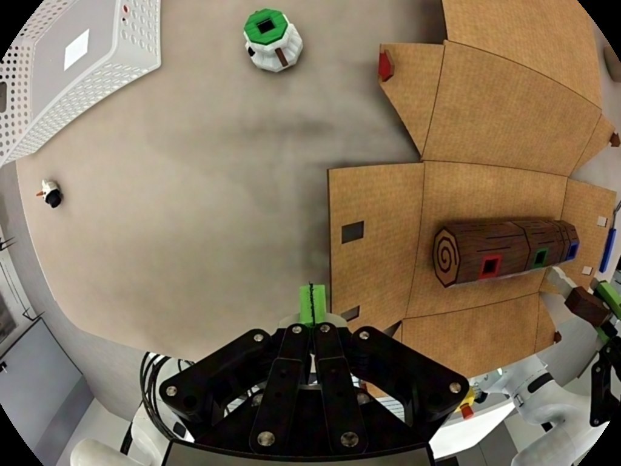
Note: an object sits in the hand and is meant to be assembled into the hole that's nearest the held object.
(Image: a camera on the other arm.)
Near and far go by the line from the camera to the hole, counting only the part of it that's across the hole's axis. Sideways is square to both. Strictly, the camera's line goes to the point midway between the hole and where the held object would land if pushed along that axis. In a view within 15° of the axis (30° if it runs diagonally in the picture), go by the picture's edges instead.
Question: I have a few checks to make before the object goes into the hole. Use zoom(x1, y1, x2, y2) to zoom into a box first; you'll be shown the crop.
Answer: zoom(500, 220, 600, 320)
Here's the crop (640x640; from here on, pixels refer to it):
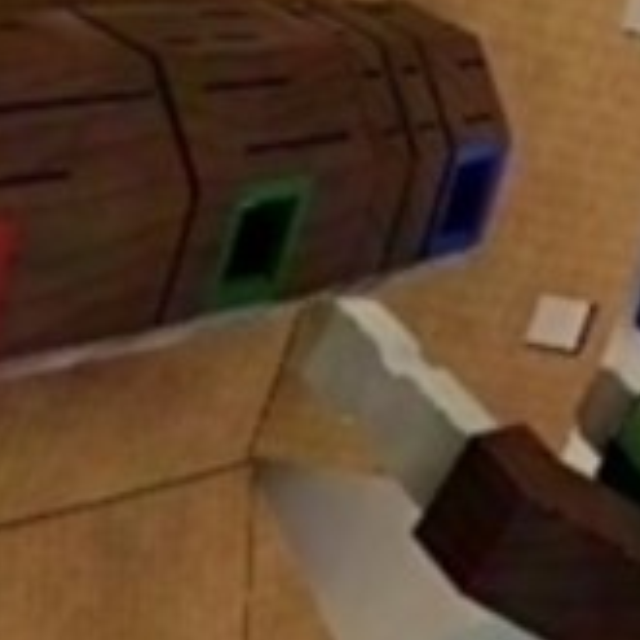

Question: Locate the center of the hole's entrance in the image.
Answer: (259, 245)

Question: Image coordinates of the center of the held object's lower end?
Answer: (324, 323)

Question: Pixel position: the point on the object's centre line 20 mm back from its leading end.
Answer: (408, 410)

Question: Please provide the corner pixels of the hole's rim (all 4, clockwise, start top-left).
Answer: (246, 205), (297, 197), (271, 283), (219, 293)

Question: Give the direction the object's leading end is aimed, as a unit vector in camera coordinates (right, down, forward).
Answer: [0.01, -0.48, 0.88]

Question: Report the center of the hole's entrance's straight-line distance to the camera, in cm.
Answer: 26.8 cm

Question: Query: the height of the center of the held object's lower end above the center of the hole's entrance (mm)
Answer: 20

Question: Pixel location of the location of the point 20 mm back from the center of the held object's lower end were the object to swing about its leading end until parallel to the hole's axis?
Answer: (415, 394)

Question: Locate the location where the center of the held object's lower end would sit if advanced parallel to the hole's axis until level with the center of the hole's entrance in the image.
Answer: (240, 261)

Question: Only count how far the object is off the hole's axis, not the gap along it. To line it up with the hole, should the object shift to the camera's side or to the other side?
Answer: the other side

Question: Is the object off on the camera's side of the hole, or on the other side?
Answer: the camera's side

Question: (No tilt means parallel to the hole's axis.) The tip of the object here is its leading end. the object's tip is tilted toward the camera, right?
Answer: yes

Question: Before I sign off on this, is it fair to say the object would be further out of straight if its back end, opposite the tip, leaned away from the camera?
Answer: Yes

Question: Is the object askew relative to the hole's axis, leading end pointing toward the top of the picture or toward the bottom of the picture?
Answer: up

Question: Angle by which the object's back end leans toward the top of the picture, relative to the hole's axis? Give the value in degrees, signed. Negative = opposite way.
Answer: -7

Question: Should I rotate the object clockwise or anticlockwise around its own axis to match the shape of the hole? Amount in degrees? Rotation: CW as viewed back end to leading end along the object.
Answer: 6 degrees anticlockwise

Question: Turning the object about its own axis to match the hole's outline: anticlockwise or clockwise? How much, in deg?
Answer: 6 degrees anticlockwise
